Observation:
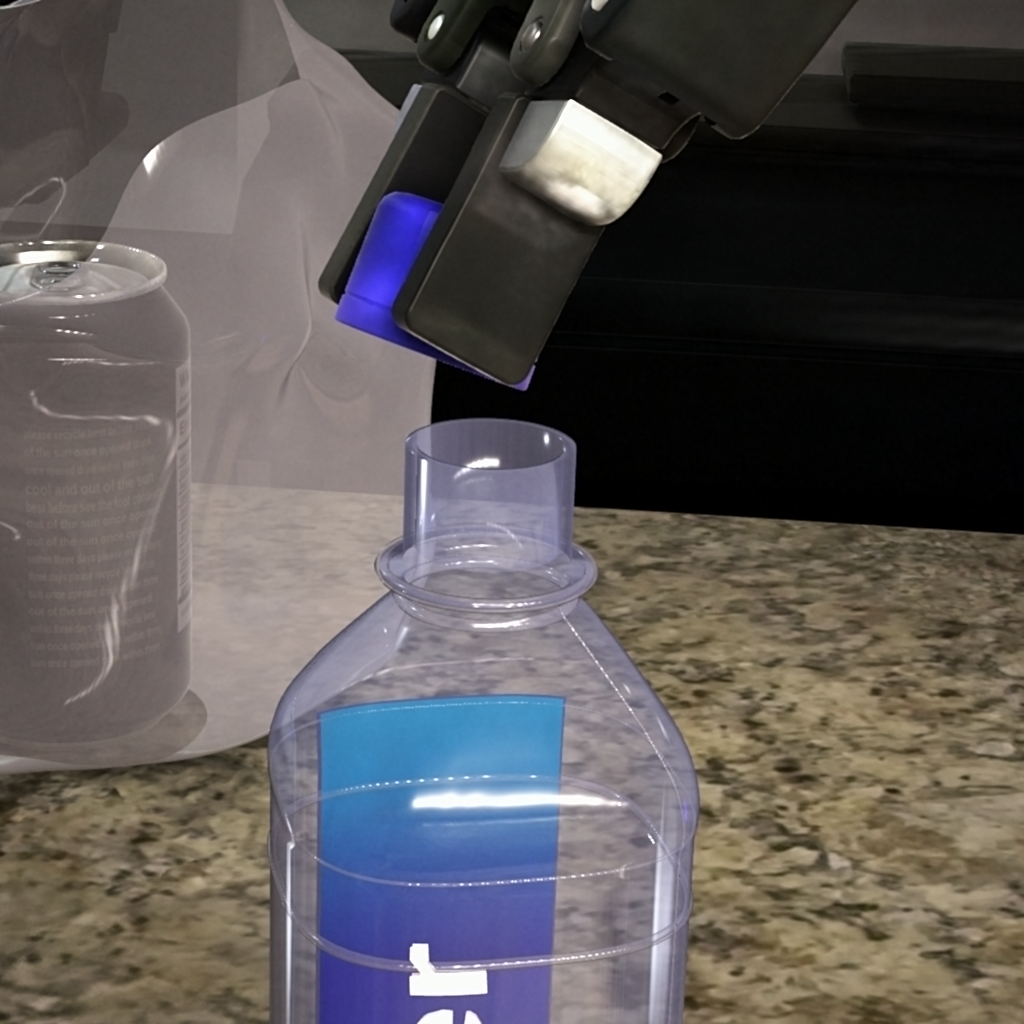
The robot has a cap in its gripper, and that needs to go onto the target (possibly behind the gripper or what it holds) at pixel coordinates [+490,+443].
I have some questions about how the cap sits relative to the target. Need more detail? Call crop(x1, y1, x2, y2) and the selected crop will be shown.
crop(90, 190, 630, 730)
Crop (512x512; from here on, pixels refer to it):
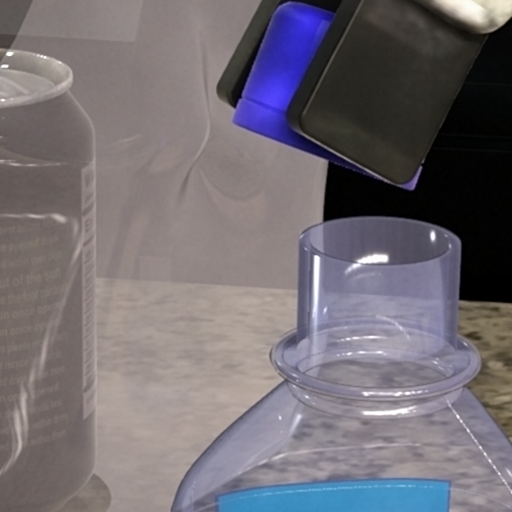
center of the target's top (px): (380, 240)
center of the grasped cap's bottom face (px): (322, 157)
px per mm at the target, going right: 6.4
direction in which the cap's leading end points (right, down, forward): [-0.35, 0.94, 0.06]
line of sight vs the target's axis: 71°
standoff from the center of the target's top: 9 mm
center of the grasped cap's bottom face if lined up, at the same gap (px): (381, 184)
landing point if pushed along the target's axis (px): (320, 211)
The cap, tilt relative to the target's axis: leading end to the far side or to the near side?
near side
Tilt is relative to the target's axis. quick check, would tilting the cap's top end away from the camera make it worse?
yes
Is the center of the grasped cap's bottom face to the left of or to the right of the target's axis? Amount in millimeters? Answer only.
left, 9 mm
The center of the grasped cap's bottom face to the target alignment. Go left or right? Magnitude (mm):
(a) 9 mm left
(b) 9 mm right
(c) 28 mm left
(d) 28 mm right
b
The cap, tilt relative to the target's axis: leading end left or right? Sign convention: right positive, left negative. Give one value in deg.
-19
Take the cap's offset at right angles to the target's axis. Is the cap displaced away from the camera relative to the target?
Yes
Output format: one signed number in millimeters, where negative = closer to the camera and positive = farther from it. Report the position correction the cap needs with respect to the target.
-14
